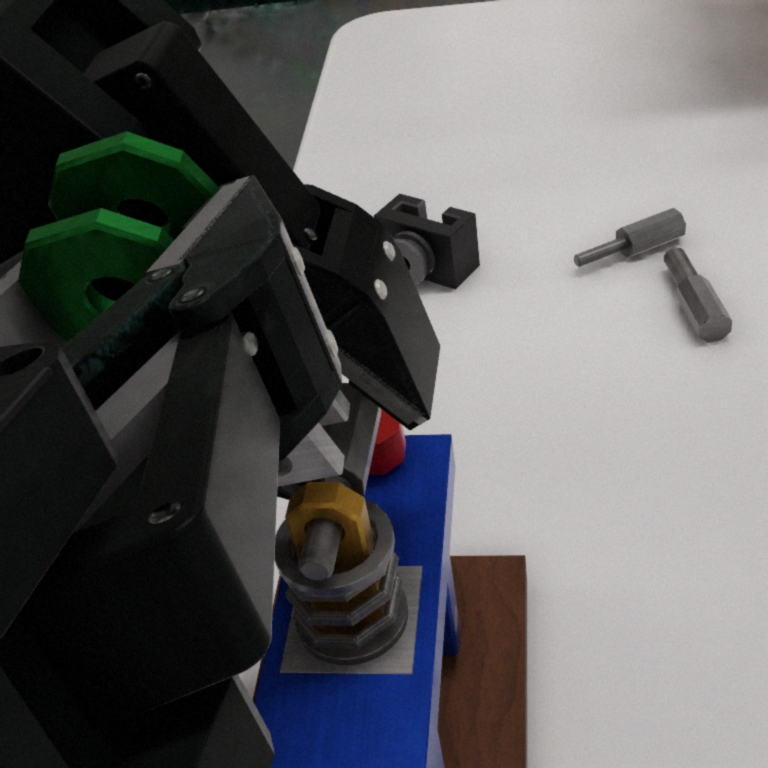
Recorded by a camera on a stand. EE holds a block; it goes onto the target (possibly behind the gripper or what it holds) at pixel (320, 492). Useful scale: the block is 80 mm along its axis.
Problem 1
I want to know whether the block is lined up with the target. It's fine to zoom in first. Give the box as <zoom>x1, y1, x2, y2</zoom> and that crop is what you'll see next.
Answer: <zoom>170, 380, 370, 580</zoom>
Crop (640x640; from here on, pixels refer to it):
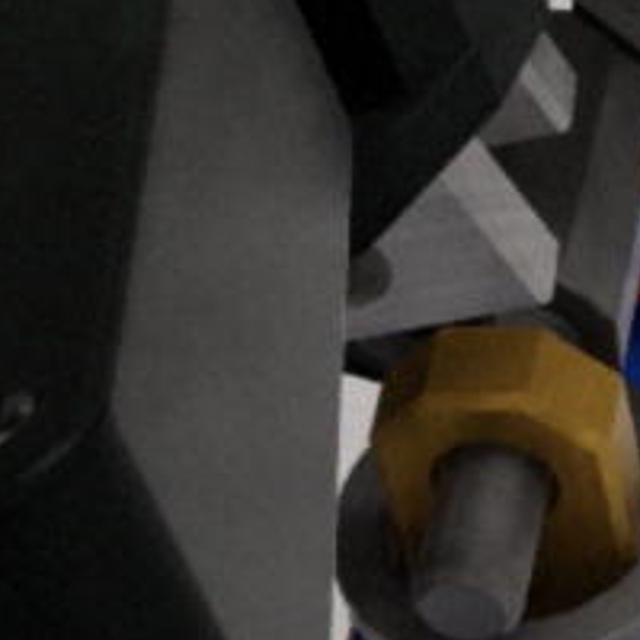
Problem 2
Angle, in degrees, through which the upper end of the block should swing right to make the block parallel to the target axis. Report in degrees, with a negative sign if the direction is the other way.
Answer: +17
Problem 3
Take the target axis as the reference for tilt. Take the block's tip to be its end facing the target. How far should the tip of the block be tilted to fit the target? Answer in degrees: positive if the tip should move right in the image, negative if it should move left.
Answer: -17°
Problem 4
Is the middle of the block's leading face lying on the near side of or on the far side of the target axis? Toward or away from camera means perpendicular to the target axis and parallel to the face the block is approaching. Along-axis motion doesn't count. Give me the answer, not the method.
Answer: Near side
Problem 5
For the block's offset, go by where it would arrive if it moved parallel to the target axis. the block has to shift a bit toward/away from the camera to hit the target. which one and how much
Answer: away, 0.6 mm
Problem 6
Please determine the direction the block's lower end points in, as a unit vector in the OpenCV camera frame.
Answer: [0.39, 0.59, 0.70]
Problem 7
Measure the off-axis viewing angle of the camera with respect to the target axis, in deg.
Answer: 44
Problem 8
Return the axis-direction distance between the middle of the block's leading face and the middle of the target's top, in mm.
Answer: 15.7
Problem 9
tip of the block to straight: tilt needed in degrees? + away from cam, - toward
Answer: -5°
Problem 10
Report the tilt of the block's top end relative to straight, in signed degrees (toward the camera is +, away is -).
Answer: +5°
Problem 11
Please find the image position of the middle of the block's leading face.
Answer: [398, 221]
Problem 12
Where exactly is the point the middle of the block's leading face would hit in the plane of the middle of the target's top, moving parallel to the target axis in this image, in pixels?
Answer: [439, 376]
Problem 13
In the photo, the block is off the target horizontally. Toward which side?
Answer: The left side
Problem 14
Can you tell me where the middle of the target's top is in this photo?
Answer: [480, 359]
